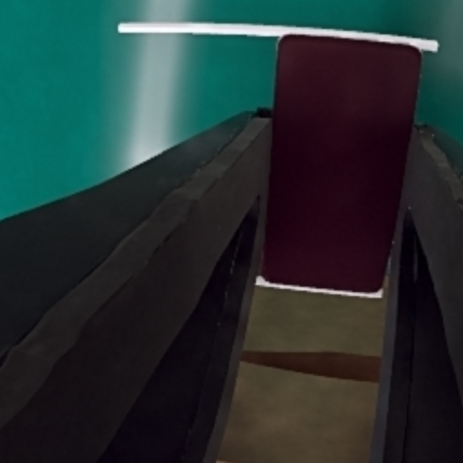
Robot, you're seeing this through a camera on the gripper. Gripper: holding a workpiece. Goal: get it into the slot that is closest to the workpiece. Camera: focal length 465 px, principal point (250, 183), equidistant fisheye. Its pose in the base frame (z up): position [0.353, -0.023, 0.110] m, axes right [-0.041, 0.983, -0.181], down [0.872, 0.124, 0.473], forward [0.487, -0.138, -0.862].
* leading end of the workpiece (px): (255, 284)
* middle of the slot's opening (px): (324, 363)
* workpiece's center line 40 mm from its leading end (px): (272, 51)
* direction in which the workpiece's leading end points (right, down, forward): [-0.06, 0.96, 0.29]
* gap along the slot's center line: 32.6 mm
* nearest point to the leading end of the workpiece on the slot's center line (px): (344, 257)
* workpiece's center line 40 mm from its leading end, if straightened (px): (263, 58)
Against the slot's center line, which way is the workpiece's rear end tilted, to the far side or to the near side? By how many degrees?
far side, 12.4°
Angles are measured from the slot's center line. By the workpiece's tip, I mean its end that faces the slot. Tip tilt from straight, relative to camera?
12.4° toward the camera.
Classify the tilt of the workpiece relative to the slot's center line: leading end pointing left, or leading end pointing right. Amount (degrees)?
left, 0.5°
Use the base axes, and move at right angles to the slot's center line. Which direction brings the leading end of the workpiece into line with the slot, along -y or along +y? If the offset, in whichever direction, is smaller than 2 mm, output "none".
+y
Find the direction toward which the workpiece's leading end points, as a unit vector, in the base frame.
[0.98, 0.01, 0.21]
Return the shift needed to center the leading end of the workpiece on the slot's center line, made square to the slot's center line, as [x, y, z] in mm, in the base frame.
[-0.3, 15.7, -11.2]
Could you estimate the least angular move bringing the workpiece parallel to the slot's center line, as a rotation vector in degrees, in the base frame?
[0, 12, 0]
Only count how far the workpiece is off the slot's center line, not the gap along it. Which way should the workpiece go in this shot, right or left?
It should go right.
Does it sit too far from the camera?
No.
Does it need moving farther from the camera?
Yes.
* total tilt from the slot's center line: 12.4°
